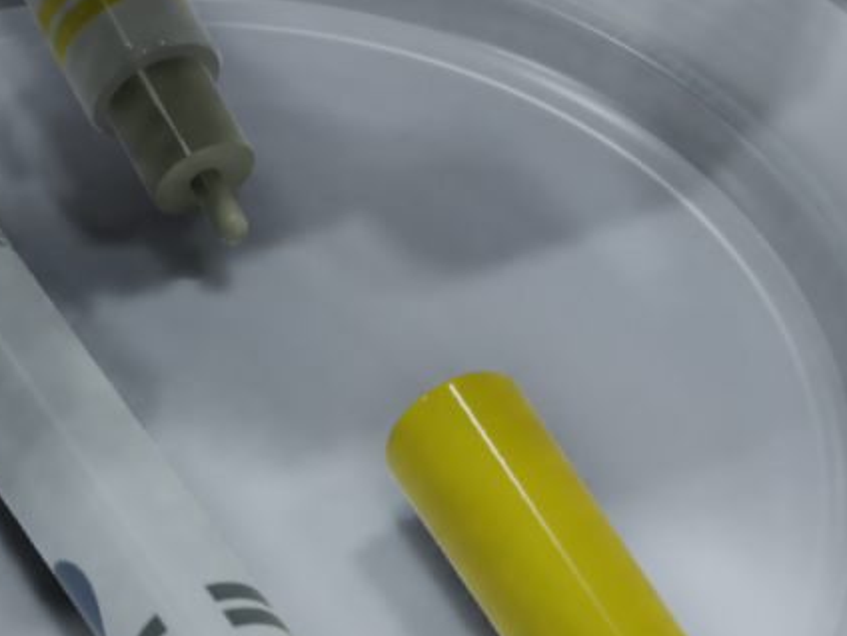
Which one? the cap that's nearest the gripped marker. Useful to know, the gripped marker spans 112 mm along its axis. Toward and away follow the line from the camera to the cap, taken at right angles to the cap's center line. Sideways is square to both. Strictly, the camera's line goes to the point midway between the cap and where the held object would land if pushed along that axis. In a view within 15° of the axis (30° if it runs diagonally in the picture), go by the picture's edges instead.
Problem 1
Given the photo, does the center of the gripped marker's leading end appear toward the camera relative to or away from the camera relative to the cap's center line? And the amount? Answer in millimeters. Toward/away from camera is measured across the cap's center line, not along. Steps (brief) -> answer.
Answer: Leading end at [238, 239], cap at [452, 427]
Gap along the axis ≈ 35.4 mm
Pushed straight in, it lands at [402, 488]
Its miss has a component of 22.0 px away from the camera
Scale that way ≈ 6.21 px/mm
Offset = 22.0 / 6.21 = 3.5 mm
So: away, 3.5 mm
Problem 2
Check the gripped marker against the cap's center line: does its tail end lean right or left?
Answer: right
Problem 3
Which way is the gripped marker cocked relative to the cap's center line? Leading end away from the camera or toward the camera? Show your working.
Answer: Leading end at [238, 239]
20 mm back along its center line: [153, 85]
If it were straight, that would be at [150, 107]
The difference has a component of 18.6 px toward the camera
At about 6.53 px/mm, that's 18.6 / 6.53 = 2.8 mm
Its tail end leans asin(2.8 / 20) = 8° that way, so its leading end points away from the camera
So: away
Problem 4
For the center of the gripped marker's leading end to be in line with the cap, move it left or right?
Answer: right
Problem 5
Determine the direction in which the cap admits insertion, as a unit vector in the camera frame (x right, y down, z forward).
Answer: [0.45, 0.69, -0.57]
